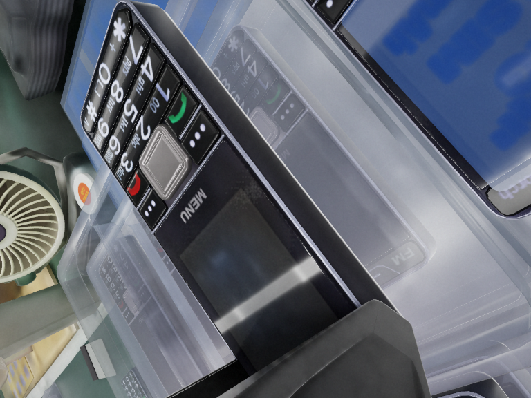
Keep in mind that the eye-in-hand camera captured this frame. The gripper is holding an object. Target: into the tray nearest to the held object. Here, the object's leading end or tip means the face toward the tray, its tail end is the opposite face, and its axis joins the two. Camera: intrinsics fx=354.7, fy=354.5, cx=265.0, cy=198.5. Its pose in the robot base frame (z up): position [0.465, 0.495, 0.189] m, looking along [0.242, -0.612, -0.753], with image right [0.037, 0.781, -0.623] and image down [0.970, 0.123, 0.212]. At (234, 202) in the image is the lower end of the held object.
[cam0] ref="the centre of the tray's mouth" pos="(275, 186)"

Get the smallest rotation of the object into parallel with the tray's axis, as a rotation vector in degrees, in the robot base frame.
[2, -4, 0]
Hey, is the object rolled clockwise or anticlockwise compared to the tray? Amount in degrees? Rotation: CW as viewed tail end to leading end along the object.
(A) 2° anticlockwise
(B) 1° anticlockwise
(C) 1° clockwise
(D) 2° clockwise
D
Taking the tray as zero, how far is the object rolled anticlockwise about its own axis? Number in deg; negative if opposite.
-2
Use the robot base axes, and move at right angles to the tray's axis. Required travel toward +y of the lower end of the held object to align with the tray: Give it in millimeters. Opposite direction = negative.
2.7
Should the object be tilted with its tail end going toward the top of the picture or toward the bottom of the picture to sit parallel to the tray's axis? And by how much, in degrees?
4° up
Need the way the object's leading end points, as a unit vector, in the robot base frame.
[-0.07, -0.04, -1.00]
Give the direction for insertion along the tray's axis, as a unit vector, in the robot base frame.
[0.00, 0.00, -1.00]
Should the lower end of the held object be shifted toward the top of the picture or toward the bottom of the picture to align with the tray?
Up
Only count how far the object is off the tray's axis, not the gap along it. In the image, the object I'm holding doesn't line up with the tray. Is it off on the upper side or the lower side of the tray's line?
lower
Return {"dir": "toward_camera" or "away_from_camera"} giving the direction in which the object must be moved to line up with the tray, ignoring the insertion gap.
{"dir": "toward_camera"}
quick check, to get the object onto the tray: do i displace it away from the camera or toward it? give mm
toward the camera, 3.2 mm
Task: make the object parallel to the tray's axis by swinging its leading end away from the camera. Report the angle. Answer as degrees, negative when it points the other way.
-1
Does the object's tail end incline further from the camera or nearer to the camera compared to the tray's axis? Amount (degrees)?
1° nearer
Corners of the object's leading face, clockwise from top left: (162, 3), (423, 337), (298, 381), (115, 117)
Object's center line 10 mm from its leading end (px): (211, 212)
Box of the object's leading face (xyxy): [115, 3, 423, 381]
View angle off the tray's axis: 39°
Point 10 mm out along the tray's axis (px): (256, 192)
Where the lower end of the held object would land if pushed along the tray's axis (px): (269, 191)
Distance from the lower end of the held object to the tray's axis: 3.3 mm
